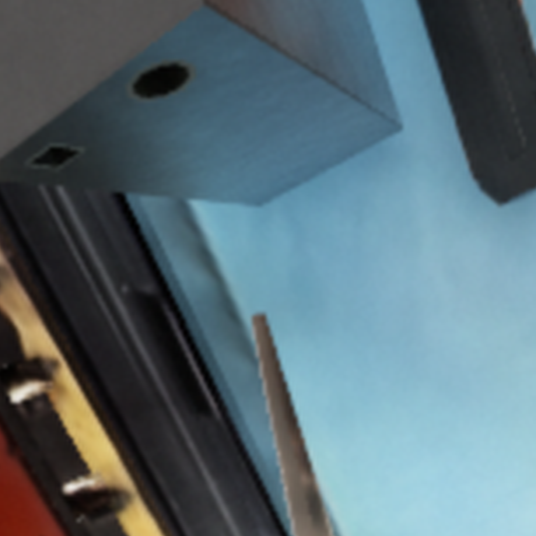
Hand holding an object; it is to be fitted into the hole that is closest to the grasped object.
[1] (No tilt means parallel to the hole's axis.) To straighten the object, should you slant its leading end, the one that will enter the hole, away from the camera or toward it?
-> toward
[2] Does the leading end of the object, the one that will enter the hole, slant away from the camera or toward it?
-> away
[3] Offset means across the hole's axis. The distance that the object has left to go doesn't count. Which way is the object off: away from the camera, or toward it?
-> toward
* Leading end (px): (257, 315)
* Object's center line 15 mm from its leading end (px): (286, 429)
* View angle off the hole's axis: 67.1 degrees
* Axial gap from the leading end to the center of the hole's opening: 28.2 mm
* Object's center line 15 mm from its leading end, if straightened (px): (303, 423)
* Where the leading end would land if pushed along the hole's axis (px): (156, 74)
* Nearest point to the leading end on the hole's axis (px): (260, 315)
